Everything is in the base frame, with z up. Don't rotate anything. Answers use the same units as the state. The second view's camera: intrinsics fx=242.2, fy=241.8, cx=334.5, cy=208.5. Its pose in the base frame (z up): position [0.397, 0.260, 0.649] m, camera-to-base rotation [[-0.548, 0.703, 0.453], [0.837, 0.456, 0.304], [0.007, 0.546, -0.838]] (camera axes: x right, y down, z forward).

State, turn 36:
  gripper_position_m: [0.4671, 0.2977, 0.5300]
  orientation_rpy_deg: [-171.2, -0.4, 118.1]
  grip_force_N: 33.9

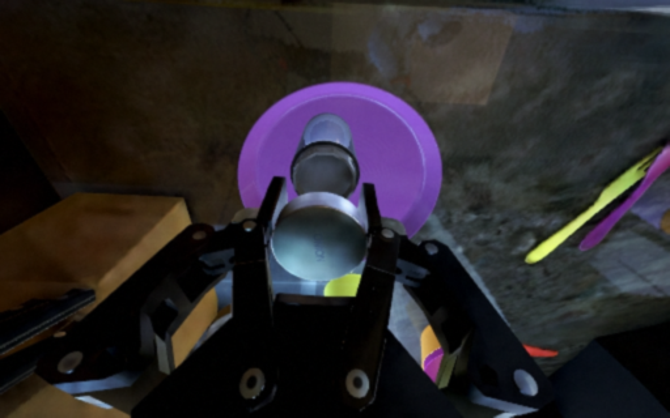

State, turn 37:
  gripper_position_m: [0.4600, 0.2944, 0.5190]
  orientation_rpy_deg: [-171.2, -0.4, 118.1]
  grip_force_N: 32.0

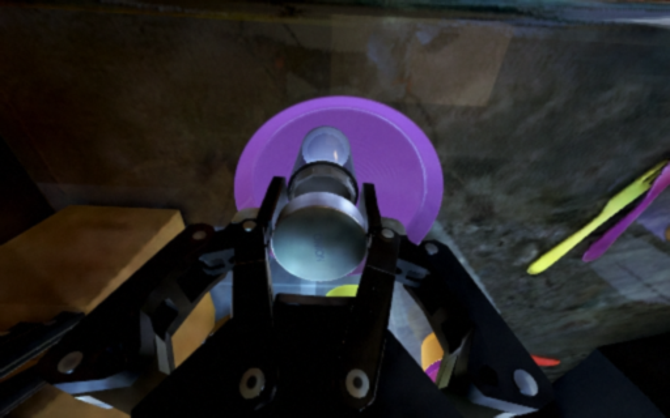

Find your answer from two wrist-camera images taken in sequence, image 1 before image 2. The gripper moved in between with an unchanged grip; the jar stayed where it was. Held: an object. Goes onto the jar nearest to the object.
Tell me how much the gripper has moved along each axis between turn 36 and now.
[-0.0071, -0.0033, -0.0110]
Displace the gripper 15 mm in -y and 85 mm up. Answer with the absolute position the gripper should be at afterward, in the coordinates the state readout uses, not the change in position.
[0.4600, 0.2794, 0.6040]
